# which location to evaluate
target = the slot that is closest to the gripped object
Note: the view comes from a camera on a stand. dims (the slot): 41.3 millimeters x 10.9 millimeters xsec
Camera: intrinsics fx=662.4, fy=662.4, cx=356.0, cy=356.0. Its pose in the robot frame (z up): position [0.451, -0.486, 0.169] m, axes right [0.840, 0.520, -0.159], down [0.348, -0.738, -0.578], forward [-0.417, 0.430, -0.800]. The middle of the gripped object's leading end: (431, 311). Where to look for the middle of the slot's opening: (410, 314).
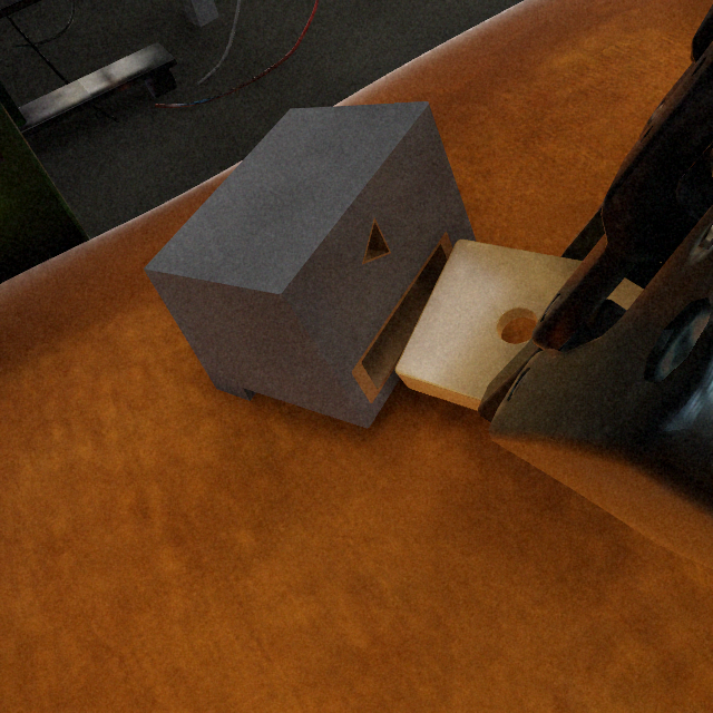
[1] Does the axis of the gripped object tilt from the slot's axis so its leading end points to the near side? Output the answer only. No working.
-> Yes
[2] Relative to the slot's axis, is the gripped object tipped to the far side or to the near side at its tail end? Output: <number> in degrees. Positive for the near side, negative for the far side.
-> -5
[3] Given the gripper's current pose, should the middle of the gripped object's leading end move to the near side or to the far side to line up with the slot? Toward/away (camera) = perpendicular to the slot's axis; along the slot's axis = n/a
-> Near side
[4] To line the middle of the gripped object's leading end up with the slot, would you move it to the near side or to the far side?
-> Near side
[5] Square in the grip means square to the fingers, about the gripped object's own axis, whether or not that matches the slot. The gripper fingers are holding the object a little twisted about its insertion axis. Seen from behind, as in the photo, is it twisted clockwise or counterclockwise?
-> Counterclockwise
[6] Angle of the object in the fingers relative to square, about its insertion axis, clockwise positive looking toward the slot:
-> -12°
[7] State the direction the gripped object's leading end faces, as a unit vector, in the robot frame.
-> [-0.99, 0.00, -0.15]
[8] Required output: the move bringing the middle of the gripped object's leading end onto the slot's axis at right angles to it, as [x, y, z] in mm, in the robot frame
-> [-0.6, -3.9, 2.1]
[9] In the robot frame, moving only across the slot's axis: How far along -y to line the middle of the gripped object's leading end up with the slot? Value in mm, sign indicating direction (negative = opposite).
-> 4
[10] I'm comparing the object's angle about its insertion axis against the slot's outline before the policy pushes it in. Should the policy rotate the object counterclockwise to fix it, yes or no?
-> No.
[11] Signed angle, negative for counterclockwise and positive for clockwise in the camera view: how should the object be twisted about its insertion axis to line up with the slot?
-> 12°
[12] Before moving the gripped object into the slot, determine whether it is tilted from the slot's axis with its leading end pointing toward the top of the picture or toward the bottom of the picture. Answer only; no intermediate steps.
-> Up
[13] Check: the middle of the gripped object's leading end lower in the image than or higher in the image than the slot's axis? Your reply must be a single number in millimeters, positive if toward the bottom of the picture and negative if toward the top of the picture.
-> -2
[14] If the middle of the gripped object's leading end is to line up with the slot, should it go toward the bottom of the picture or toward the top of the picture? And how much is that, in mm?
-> 2 mm down
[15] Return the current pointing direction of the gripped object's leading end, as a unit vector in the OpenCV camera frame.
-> [-0.81, -0.26, 0.53]
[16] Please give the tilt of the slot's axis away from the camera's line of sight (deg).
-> 56
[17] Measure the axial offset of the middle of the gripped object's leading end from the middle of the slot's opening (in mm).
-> 4
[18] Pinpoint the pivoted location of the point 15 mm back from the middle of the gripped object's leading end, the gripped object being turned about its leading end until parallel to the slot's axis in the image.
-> (483, 321)
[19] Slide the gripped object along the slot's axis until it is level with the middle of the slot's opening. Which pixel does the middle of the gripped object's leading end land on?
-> (419, 309)
